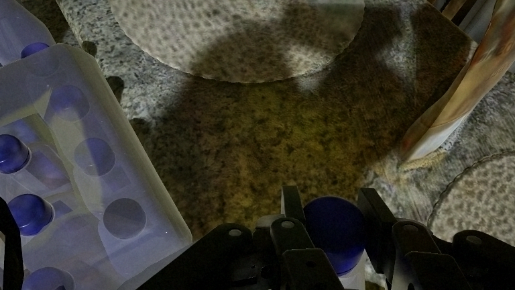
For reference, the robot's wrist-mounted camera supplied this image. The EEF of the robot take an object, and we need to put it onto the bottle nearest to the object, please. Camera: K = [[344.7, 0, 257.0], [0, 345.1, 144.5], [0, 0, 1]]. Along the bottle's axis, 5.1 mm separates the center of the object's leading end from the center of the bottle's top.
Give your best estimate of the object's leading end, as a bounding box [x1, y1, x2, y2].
[294, 215, 361, 277]

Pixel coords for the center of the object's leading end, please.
(327, 244)

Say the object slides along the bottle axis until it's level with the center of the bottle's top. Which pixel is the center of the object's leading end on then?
(324, 246)

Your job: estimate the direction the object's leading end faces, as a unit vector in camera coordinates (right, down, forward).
[0.01, 0.67, 0.75]

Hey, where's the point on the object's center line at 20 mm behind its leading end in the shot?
(334, 222)

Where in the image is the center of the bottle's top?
(339, 248)

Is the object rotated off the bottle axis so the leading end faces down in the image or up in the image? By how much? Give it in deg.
down, 13 degrees

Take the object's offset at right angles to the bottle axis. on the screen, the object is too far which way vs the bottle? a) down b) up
b

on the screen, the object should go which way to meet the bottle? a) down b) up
a

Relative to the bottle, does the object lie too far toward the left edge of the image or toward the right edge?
It lies too far toward the left edge.

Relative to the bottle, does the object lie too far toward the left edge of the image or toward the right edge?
It lies too far toward the left edge.

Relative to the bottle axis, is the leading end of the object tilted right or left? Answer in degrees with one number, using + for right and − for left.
6
